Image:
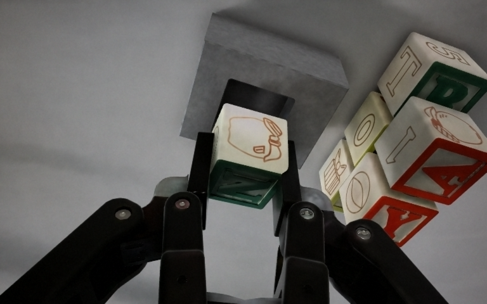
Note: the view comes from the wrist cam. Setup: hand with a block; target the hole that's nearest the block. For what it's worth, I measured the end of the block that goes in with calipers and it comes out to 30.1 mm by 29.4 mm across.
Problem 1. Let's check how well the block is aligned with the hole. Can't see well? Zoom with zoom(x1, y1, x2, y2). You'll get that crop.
zoom(160, 40, 320, 200)
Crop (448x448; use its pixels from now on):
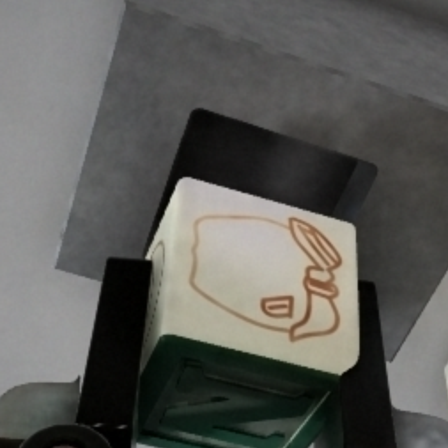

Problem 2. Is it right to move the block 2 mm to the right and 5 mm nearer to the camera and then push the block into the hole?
Not yet. Tilt the block's tail end 12° nearer to the camera, pivoting on its leading end. Then make that move, and push it straight in.

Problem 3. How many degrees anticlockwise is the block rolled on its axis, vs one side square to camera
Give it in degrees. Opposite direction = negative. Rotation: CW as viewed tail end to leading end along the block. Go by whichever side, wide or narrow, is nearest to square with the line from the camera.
-17

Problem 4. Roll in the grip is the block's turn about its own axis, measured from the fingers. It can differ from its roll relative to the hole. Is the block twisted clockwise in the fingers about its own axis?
yes

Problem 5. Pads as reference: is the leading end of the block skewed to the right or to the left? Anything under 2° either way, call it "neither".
neither

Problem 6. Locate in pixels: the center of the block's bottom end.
(239, 255)

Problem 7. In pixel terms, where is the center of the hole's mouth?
(255, 215)

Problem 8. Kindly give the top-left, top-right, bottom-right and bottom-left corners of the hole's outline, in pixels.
(192, 105), (382, 165), (309, 309), (139, 261)

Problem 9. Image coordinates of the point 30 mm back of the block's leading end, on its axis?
(230, 410)

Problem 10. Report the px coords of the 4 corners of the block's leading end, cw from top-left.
(180, 171), (359, 221), (289, 325), (131, 286)

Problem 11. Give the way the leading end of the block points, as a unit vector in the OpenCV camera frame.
[0.05, -0.80, 0.60]

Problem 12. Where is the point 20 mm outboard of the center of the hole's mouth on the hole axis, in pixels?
(251, 291)

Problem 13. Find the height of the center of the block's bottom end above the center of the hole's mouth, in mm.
5 mm

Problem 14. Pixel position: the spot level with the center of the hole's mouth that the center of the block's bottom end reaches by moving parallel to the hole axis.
(241, 237)
